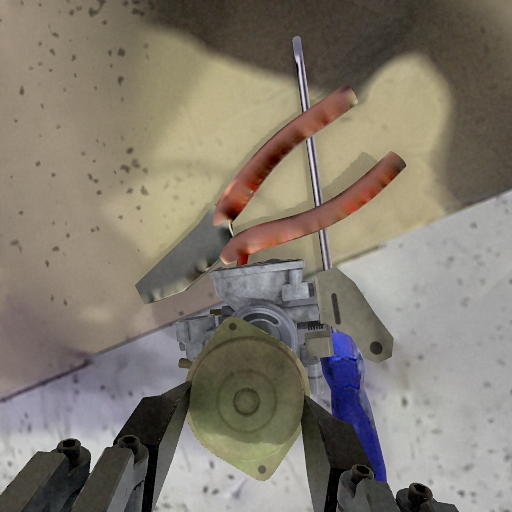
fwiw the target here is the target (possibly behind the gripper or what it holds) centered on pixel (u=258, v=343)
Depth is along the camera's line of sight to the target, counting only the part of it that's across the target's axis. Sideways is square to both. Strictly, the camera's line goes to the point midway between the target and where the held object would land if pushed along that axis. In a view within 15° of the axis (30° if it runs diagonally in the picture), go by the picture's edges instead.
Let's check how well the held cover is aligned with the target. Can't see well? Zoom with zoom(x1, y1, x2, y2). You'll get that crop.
zoom(160, 250, 420, 510)
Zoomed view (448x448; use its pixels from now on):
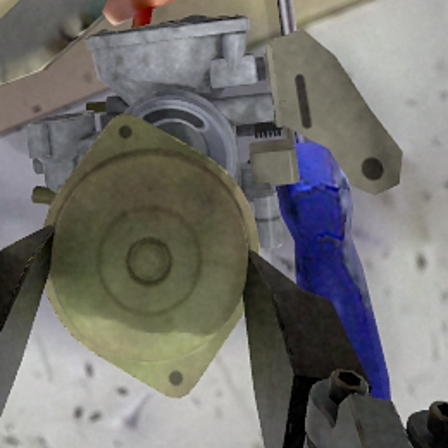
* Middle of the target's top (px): (169, 160)
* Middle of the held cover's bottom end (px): (150, 250)
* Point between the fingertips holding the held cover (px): (149, 249)
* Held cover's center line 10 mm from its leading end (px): (149, 259)
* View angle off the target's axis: 12.8 deg
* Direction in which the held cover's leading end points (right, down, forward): [-0.01, 0.16, 0.99]
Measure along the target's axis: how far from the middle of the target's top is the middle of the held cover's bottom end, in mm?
Hard to tell from nearly end-on: roughly 19 to 39 mm. A look from the side would settle it.
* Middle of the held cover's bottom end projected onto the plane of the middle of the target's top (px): (161, 221)
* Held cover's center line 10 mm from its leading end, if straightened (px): (144, 265)
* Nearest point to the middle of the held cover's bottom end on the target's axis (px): (159, 180)
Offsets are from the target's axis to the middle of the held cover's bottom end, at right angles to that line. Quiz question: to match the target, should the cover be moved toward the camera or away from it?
Toward it
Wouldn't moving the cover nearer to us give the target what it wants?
Yes
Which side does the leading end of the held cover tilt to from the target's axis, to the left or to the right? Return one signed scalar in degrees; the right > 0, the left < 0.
-2.8
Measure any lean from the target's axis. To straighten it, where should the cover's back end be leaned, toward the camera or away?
It should be leaned away from the camera.
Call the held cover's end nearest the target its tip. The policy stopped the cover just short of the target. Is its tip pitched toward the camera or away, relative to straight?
Its tip is pitched away from the camera.
